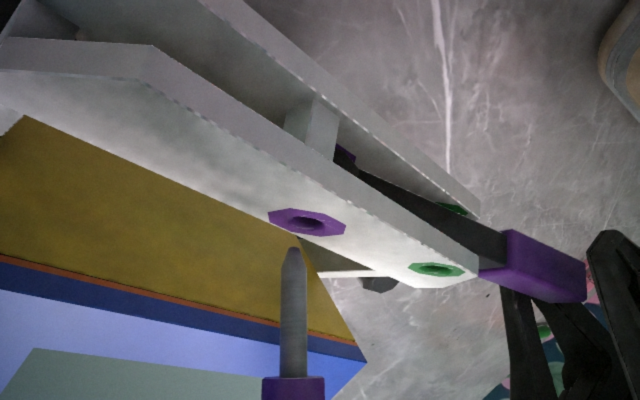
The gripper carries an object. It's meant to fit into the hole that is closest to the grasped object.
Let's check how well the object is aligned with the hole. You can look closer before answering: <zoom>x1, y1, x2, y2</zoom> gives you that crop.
<zoom>180, 160, 400, 380</zoom>
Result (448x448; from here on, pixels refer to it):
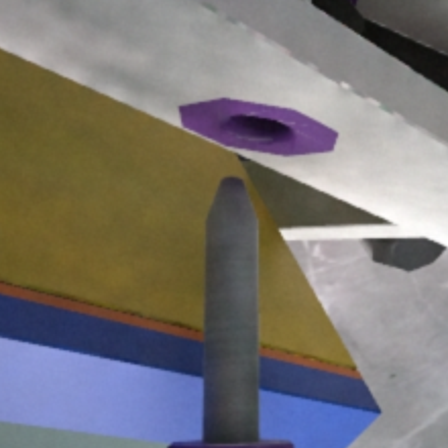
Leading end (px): (231, 178)
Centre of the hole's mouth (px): (258, 129)
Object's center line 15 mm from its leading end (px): (231, 312)
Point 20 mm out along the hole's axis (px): (224, 317)
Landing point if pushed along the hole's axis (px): (237, 147)

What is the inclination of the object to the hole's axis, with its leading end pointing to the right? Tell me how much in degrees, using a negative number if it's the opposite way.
-10

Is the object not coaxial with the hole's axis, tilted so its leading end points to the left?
Yes

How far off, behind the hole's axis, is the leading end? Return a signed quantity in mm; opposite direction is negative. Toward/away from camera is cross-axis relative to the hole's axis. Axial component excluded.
+8.2
